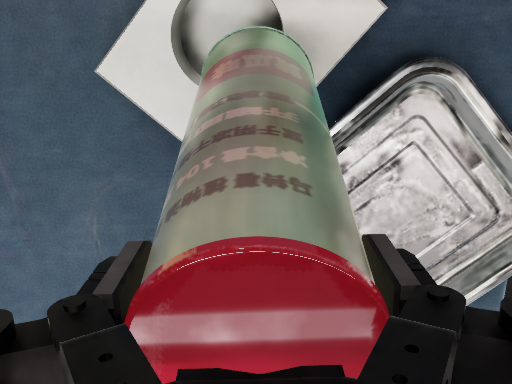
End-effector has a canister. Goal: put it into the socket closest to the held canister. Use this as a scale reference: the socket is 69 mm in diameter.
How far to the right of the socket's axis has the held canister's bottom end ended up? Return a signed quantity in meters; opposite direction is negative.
0.019

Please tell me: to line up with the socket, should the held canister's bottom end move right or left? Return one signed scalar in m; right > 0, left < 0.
-0.019

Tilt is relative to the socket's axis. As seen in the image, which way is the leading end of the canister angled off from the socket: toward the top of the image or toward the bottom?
top

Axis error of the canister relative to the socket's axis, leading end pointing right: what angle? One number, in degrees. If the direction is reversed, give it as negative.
-1

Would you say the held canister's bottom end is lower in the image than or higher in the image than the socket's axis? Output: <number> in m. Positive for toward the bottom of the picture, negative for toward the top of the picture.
0.026

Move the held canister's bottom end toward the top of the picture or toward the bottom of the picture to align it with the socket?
up
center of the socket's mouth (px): (227,37)
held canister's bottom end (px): (257,83)
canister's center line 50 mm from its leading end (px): (257,117)
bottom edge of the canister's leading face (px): (257,135)
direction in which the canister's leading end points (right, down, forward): [0.00, -0.53, 0.85]
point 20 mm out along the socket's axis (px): (224,39)
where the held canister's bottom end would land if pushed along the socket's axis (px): (257,80)
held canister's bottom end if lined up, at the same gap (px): (225,38)
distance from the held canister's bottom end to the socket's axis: 0.032 m
